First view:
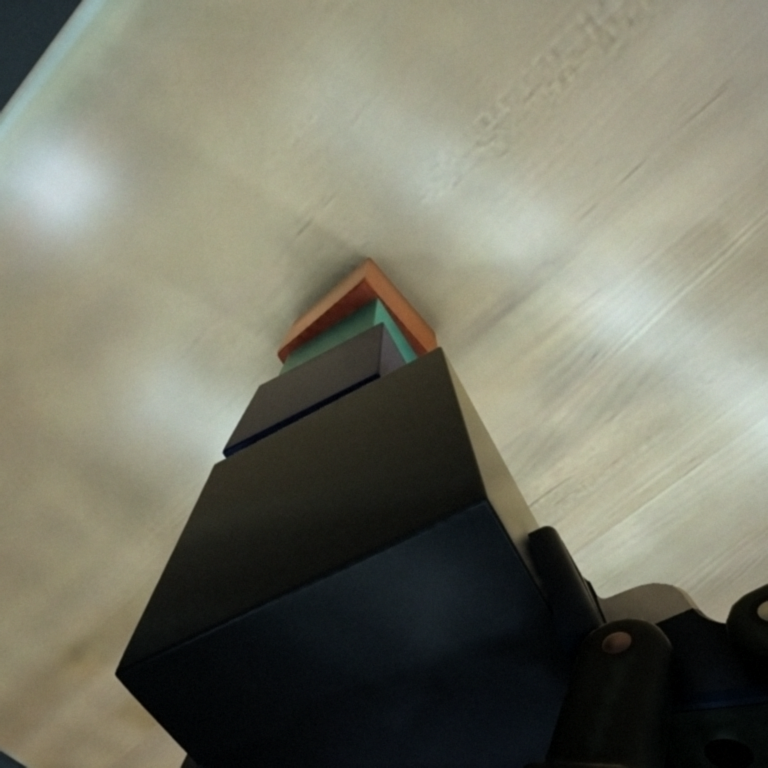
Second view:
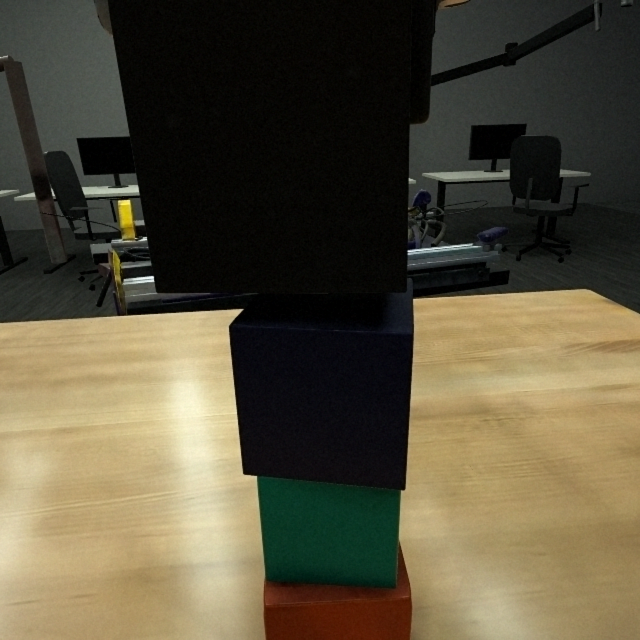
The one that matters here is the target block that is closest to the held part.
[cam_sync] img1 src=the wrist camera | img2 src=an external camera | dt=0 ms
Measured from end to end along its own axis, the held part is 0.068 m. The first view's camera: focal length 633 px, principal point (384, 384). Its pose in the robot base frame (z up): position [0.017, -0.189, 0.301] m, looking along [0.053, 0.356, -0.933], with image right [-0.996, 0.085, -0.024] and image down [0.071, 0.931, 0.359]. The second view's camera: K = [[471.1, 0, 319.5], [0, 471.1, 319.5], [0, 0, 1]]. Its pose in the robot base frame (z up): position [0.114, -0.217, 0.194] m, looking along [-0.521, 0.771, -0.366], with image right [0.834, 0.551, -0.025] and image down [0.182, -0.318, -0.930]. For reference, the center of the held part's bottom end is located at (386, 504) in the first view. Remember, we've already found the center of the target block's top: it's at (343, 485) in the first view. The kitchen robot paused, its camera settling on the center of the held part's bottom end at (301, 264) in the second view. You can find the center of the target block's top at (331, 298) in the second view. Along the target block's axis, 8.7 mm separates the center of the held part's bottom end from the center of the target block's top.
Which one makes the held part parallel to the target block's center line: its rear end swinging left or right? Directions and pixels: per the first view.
left

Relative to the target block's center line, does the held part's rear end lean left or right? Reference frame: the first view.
right

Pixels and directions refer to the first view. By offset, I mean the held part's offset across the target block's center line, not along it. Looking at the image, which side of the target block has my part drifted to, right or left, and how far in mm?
Right, 12.3 mm

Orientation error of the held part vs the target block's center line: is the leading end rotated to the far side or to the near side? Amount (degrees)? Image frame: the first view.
0°
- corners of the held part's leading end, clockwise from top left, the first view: (213, 463), (440, 344), (548, 543), (341, 636)
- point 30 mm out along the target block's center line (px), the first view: (332, 550)
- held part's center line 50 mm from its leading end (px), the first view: (391, 646)
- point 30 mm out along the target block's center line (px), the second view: (329, 198)
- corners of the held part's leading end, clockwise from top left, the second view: (155, 294), (236, 246), (406, 243), (407, 294)
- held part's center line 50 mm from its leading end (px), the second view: (290, 91)
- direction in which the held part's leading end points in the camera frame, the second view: [0.05, 0.94, 0.33]
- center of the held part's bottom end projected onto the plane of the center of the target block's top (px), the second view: (302, 290)
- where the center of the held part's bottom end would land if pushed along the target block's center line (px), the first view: (387, 487)

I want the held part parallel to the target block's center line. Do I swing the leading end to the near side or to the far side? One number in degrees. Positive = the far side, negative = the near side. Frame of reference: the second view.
2

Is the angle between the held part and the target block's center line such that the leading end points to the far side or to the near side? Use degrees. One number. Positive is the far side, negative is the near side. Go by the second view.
-2
